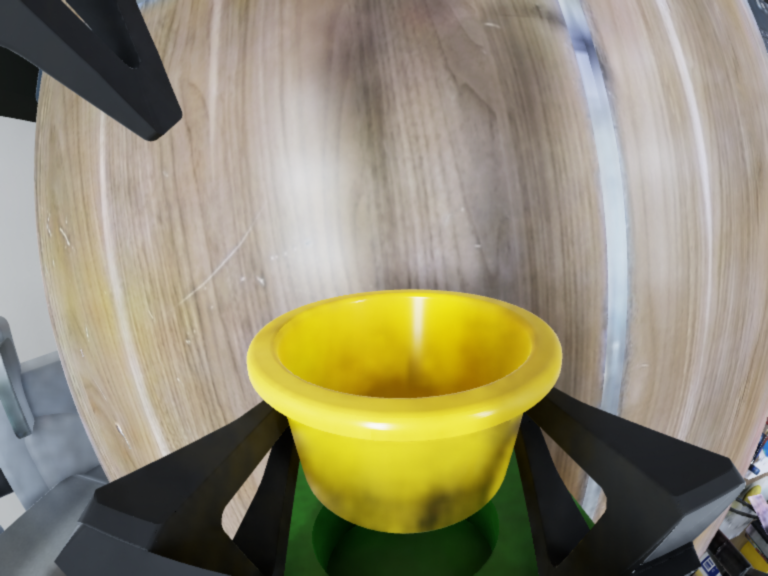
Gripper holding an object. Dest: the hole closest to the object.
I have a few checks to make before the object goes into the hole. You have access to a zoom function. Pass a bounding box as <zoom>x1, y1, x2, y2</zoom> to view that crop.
<zoom>170, 206, 540, 576</zoom>
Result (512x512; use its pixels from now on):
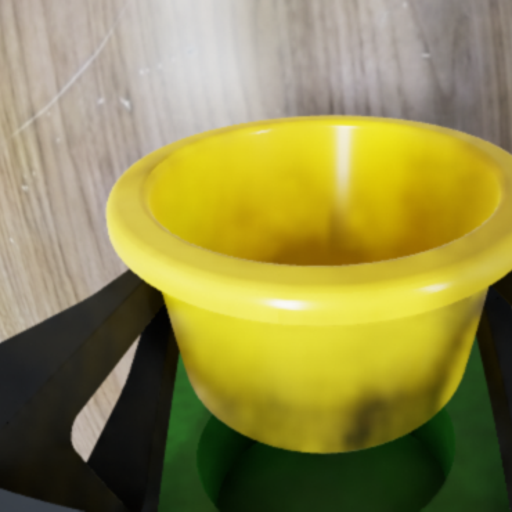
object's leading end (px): (325, 347)
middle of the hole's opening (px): (324, 439)
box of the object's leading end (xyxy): [188, 274, 463, 457]
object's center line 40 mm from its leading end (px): (324, 202)
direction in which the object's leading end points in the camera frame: [0.04, 0.97, 0.25]
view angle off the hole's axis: 42 degrees
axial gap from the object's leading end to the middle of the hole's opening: 35.4 mm
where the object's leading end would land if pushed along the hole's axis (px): (335, 440)
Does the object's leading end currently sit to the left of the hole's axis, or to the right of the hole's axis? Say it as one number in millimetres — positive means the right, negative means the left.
+3.1
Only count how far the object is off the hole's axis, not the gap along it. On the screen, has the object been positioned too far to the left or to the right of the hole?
It has been positioned too far to the right.
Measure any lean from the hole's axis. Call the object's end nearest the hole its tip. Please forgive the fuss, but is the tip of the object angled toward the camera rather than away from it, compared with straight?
No
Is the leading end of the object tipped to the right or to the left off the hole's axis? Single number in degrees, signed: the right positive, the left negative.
-4
